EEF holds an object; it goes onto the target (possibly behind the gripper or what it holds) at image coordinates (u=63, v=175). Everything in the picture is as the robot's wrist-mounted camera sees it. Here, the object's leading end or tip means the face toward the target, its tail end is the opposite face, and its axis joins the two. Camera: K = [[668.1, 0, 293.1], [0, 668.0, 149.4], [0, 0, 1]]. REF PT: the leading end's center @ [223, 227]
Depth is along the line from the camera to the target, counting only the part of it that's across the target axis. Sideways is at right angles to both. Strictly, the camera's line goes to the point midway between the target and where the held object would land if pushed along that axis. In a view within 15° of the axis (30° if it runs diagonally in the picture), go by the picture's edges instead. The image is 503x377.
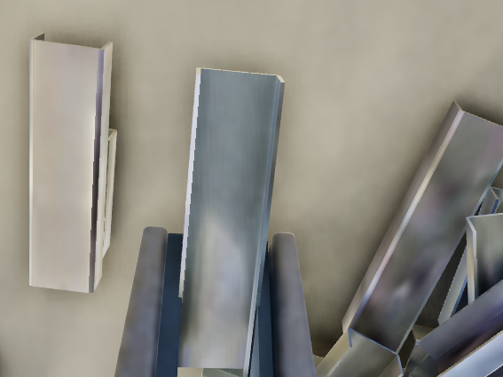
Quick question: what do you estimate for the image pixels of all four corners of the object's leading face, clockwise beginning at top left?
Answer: [196, 67], [280, 75], [247, 366], [172, 365]

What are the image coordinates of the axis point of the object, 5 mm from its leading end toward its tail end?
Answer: [224, 240]

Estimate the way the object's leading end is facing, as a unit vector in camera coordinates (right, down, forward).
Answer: [-0.14, -0.27, 0.95]

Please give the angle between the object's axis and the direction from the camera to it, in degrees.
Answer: 22°

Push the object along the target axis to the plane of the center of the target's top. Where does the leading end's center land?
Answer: [232, 186]

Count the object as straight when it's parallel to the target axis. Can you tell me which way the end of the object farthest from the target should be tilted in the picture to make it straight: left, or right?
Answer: Left

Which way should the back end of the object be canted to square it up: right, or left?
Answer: It should be canted left.

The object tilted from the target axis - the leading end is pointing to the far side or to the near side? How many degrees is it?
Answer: Far side, 8°

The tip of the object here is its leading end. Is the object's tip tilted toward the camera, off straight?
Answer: No.

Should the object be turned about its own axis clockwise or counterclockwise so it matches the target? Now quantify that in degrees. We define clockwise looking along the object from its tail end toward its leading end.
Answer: Clockwise, 1°
